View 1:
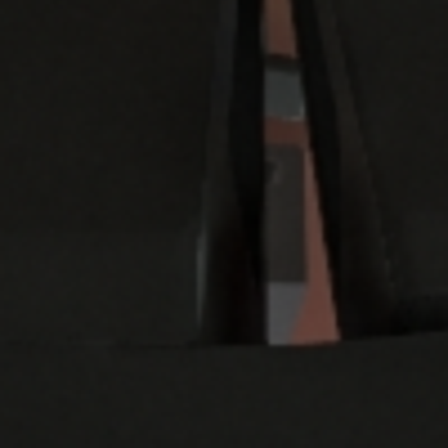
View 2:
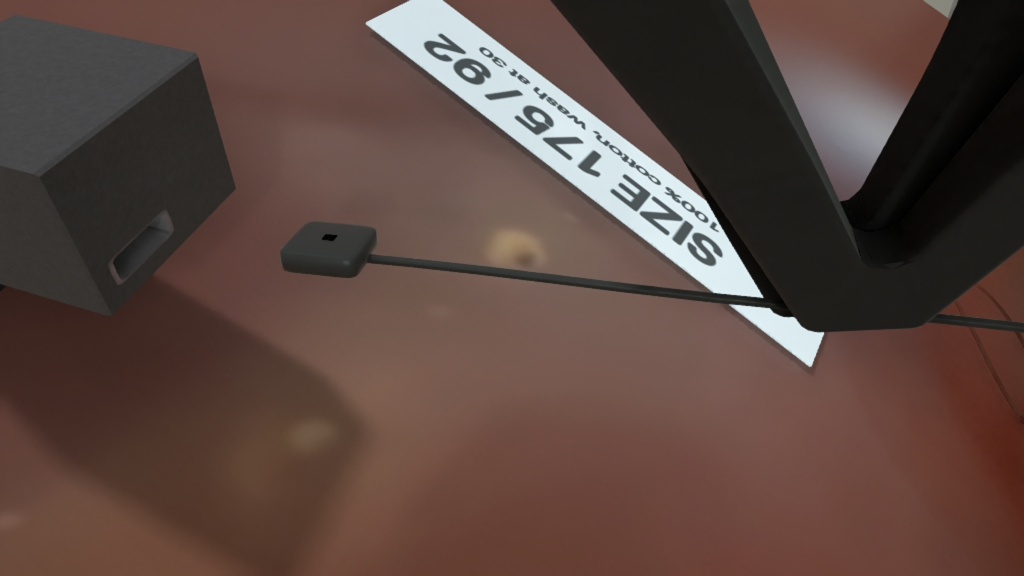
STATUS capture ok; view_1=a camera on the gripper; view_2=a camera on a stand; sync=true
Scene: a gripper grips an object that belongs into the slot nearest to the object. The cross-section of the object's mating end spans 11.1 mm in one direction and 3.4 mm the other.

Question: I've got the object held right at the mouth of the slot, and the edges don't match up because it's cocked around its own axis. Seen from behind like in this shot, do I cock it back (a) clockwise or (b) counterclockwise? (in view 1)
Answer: b

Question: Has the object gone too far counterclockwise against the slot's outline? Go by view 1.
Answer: No

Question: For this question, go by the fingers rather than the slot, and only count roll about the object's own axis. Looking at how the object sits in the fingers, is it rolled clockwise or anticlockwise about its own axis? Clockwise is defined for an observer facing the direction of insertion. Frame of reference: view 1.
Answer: Clockwise

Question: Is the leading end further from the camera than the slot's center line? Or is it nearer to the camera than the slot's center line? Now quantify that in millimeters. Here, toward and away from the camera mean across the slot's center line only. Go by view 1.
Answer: Nearer, 10 mm

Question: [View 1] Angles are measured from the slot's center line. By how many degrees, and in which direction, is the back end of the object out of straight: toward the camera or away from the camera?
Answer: 4.2°, toward the camera

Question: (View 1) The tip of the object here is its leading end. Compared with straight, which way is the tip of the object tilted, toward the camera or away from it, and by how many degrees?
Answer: Away from the camera, 4.2°

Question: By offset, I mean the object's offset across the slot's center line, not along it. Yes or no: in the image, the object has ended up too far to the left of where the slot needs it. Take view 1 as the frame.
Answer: No

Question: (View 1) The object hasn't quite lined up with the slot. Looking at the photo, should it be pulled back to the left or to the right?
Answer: It should be pulled back to the left.

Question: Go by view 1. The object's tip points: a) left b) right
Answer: b

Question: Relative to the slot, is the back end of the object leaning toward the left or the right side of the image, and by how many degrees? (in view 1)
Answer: Toward the left side, 7.1 degrees

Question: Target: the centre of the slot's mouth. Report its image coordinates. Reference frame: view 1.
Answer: (235, 168)

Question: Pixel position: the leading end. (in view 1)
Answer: (263, 107)

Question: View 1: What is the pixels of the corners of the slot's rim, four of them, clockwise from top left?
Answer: (193, 153), (277, 160), (277, 183), (192, 176)

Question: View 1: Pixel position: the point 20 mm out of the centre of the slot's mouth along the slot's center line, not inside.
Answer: (252, 90)

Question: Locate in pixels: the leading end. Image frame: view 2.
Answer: (292, 244)

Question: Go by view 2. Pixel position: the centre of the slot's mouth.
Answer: (142, 246)

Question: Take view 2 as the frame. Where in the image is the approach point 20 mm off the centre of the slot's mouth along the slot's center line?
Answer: (255, 277)

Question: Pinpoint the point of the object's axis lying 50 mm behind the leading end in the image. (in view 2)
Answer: (653, 285)

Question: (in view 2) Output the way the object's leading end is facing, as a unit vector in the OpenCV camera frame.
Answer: [-0.99, -0.12, 0.13]

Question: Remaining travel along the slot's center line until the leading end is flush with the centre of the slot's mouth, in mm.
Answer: 28 mm

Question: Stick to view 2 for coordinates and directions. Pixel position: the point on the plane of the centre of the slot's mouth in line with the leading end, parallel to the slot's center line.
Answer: (119, 199)

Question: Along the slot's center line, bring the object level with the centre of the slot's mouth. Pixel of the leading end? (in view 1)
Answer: (236, 219)

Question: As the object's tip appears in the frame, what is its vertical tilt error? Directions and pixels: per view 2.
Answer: Tip tilted down

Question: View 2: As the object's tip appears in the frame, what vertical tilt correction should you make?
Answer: Tip tilted up
